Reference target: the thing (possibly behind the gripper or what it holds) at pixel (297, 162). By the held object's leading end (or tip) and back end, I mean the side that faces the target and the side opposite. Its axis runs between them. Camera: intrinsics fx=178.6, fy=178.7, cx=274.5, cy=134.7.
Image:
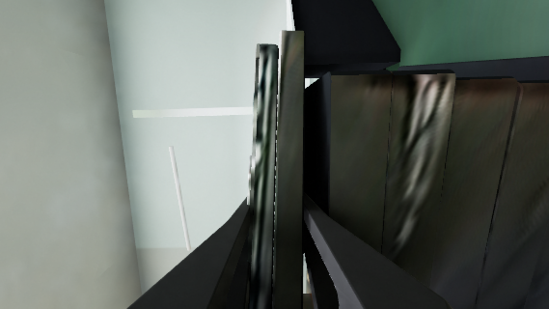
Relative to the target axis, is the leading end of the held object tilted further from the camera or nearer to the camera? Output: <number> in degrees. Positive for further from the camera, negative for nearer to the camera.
1
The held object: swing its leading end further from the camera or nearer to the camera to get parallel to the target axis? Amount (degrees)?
nearer, 1°
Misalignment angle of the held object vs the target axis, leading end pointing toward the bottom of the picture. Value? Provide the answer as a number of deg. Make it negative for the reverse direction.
3
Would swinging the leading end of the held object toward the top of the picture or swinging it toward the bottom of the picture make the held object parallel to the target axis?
up
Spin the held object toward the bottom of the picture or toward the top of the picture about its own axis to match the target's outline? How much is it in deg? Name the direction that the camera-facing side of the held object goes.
down, 15°
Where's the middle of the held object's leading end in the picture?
[286, 163]
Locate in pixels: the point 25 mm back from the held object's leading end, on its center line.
[265, 163]
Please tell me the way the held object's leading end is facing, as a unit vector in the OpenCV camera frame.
[1.00, 0.03, 0.00]
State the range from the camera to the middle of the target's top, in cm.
21.4 cm
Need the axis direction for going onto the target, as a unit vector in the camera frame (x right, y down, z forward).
[1.00, -0.03, -0.01]
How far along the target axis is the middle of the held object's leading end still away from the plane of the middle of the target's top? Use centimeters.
1.30 cm
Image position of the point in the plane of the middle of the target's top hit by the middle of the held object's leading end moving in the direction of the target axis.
[297, 163]
